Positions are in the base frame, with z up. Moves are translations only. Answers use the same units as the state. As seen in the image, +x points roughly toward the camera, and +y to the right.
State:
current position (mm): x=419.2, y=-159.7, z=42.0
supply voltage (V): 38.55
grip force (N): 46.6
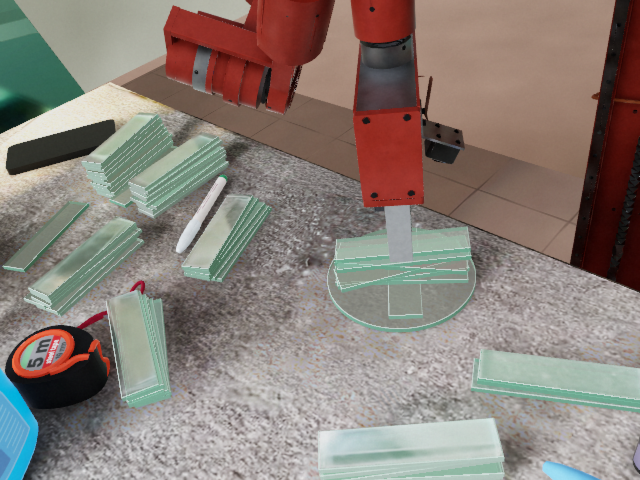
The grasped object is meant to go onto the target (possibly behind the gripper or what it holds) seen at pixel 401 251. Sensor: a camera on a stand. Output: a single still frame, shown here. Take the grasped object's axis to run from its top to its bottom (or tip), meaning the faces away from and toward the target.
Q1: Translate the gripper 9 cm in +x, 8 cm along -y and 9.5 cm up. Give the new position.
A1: x=509.2, y=-239.7, z=137.0
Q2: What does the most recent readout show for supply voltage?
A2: 38.55 V
